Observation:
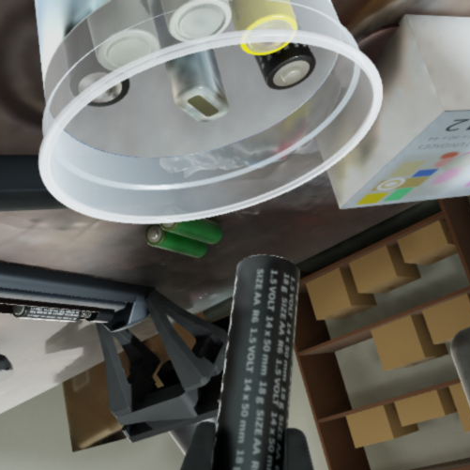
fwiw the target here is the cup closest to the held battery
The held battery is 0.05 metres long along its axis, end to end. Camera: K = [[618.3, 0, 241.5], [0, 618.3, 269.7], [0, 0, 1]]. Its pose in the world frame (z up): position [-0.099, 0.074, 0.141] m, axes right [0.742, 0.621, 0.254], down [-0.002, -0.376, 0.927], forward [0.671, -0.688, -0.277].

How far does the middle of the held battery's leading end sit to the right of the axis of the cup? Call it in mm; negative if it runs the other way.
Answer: 4
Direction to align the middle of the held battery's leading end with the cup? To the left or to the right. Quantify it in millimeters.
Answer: 4 mm left
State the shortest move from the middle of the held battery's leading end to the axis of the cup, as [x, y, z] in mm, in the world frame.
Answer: [-2.9, -3.2, 0.0]
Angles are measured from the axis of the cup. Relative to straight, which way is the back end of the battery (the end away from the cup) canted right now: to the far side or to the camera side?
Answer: Camera side
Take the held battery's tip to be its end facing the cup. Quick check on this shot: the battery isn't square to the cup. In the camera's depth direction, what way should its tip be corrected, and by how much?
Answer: Toward the camera, 12°
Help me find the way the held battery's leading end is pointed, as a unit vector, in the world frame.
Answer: [0.38, 0.11, -0.92]
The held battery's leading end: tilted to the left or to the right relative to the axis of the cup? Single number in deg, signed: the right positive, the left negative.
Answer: 20
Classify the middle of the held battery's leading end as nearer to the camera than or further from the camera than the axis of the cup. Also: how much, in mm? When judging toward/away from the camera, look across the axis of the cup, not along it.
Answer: 0 mm
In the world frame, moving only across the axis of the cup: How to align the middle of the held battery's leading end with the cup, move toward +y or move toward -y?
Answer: -y
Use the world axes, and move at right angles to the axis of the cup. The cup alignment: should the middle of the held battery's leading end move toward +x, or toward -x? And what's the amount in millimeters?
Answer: 3 mm -x
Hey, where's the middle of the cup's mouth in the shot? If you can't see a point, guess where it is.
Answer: [216, 151]
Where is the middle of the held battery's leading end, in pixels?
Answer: [268, 267]
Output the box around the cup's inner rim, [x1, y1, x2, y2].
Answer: [49, 42, 373, 220]
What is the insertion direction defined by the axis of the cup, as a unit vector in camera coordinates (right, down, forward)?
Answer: [-0.25, -0.93, 0.28]
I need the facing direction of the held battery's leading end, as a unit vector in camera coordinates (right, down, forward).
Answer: [0.11, -0.89, 0.44]
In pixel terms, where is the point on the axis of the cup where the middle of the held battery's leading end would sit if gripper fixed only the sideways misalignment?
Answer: [250, 272]
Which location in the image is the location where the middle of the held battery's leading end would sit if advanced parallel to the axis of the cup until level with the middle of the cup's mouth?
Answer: [233, 145]
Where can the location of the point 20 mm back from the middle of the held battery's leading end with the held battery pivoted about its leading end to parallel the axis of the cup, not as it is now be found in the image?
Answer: [293, 353]
